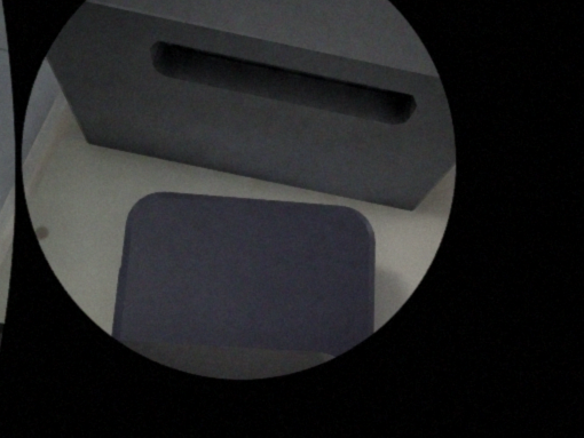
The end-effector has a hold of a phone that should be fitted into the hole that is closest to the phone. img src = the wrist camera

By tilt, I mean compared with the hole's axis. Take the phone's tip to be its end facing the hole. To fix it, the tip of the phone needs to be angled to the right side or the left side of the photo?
It needs to be angled to the right side.
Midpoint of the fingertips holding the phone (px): (241, 363)
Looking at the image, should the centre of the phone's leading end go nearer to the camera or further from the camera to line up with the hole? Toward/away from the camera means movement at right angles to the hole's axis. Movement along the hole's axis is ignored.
Nearer
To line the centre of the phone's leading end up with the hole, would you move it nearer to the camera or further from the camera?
Nearer
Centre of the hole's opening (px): (282, 85)
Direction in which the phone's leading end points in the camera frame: [0.05, -0.98, 0.17]
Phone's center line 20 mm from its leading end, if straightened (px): (239, 264)
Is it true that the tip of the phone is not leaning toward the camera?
No
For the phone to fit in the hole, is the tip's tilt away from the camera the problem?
No
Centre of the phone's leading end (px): (253, 200)
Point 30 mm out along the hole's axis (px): (263, 178)
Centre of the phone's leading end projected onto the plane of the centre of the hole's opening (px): (271, 118)
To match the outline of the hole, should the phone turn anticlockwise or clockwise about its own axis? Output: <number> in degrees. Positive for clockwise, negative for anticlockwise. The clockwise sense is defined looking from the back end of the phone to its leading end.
0
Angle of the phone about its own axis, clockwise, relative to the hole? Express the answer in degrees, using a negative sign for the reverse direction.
0
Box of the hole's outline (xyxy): [147, 38, 422, 127]
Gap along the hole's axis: 28.7 mm
